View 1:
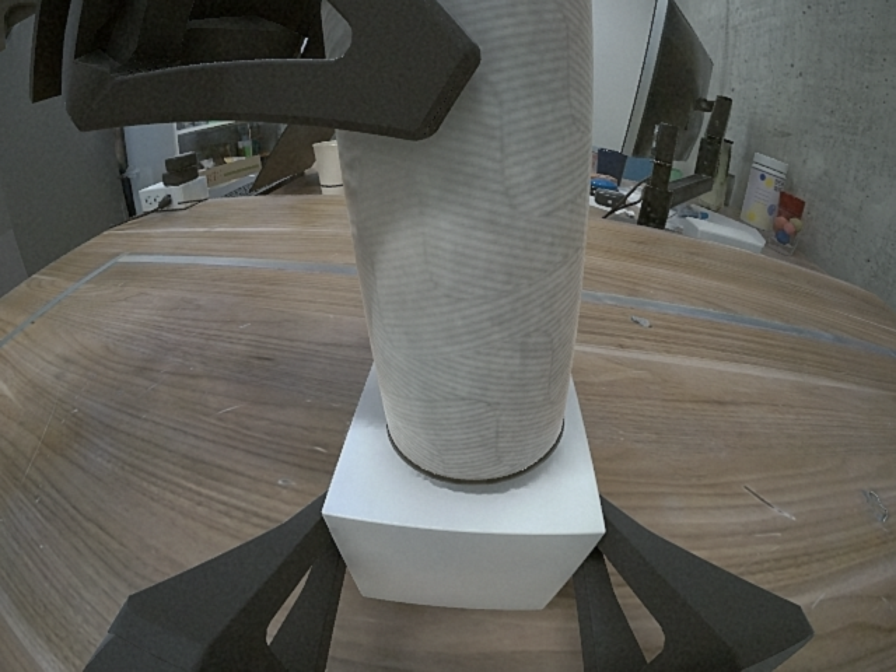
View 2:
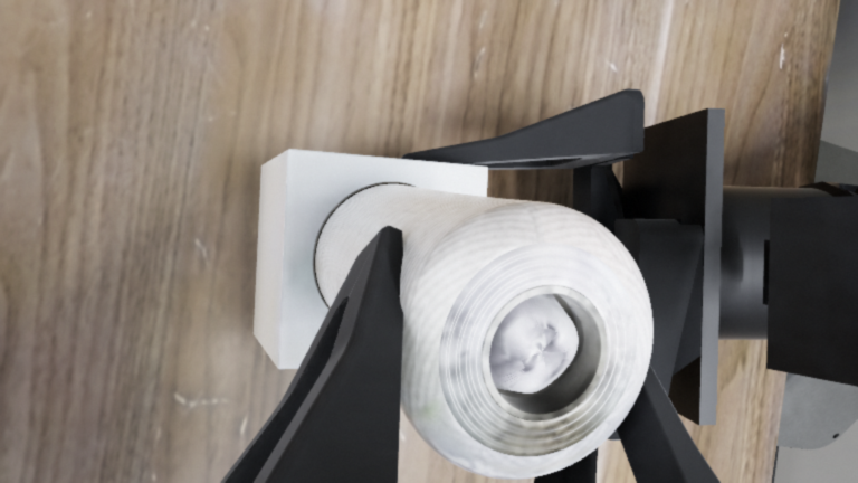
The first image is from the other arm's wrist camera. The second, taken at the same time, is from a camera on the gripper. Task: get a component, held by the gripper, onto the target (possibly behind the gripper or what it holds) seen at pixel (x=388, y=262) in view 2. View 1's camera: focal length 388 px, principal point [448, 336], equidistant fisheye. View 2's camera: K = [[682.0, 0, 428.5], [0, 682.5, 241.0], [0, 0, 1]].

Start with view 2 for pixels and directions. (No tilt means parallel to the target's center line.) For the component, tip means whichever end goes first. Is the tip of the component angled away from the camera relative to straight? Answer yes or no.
yes

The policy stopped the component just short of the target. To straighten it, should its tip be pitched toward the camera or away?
Its tip should be pitched toward the camera.

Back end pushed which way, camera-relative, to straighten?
Away from the camera.

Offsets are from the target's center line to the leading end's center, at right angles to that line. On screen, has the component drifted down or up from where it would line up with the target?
Up

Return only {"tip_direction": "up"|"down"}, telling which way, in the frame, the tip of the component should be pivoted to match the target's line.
{"tip_direction": "down"}

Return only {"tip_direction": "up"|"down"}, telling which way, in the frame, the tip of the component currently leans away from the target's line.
{"tip_direction": "up"}

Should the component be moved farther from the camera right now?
Yes

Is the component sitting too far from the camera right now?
No
